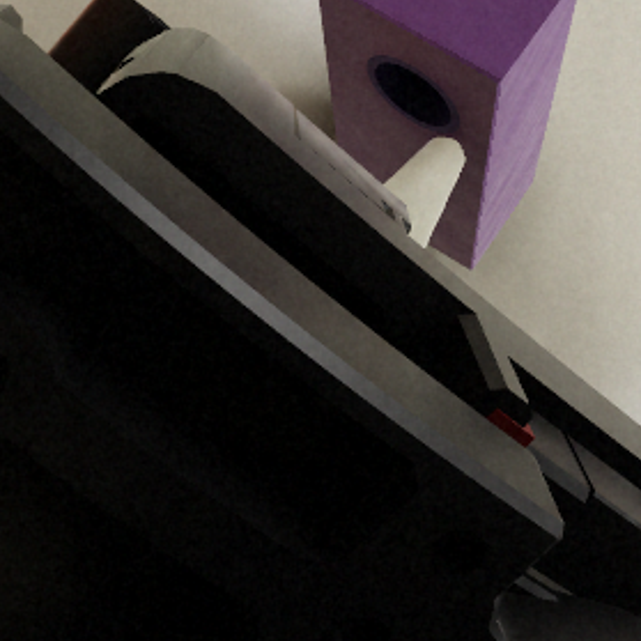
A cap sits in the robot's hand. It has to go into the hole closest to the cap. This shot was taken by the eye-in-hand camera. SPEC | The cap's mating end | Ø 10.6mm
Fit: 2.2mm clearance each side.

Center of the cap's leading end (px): (452, 145)
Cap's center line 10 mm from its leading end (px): (423, 185)
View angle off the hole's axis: 65.9°
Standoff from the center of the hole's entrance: 4.3 mm
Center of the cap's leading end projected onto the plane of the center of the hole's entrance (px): (466, 125)
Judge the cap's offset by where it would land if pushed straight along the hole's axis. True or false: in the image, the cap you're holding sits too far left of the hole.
False
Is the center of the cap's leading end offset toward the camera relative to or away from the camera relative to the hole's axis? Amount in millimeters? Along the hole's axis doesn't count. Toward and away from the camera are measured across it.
Toward, 3.5 mm
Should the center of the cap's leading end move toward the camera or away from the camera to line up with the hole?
Away
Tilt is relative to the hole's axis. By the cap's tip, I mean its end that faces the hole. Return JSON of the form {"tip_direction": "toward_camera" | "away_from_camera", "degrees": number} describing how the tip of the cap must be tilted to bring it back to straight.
{"tip_direction": "toward_camera", "degrees": 16.2}
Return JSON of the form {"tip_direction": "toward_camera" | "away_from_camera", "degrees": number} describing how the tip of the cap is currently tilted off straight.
{"tip_direction": "away_from_camera", "degrees": 16.2}
